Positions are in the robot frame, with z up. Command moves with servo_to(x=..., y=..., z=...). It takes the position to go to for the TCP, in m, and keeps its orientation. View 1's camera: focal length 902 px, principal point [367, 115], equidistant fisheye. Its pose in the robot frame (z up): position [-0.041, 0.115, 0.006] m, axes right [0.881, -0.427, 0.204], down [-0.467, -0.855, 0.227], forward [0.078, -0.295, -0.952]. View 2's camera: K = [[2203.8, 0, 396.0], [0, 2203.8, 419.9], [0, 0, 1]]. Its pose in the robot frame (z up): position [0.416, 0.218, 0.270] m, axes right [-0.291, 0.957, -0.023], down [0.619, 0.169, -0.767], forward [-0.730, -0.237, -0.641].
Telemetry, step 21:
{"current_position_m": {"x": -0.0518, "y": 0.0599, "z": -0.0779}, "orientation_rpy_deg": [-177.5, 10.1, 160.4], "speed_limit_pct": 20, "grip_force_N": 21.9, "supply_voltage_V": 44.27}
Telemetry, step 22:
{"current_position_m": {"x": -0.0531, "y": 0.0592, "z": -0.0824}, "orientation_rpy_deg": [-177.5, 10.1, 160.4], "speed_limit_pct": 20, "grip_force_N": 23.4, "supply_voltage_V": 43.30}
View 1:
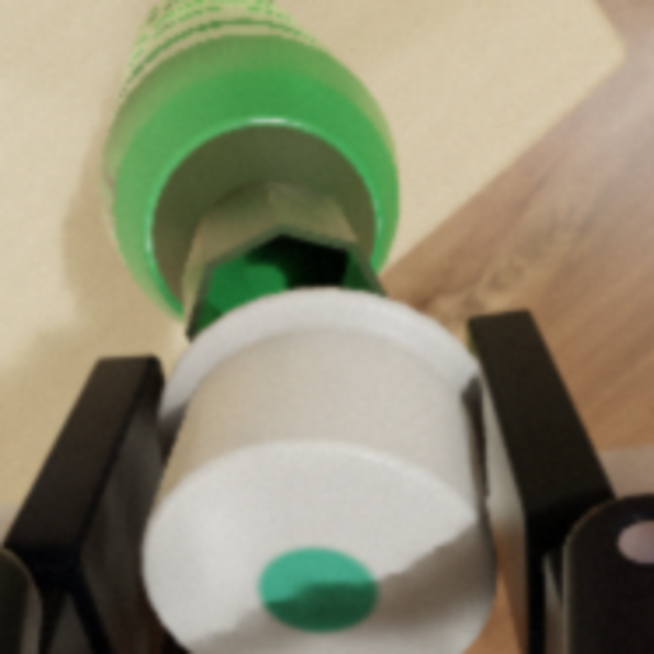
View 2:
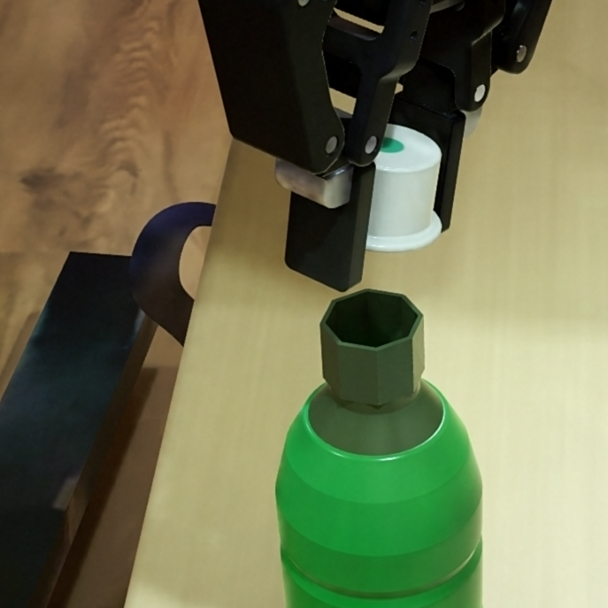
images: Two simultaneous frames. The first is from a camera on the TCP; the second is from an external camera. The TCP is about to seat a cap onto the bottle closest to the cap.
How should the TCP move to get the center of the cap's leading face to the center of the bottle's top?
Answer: servo_to(x=-0.0540, y=0.0569, z=-0.1162)

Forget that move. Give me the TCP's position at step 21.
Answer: {"x": -0.0518, "y": 0.0599, "z": -0.0779}

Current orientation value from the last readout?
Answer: [-177.5, 10.1, 160.4]

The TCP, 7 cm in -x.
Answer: servo_to(x=-0.1231, y=0.0592, z=-0.0824)
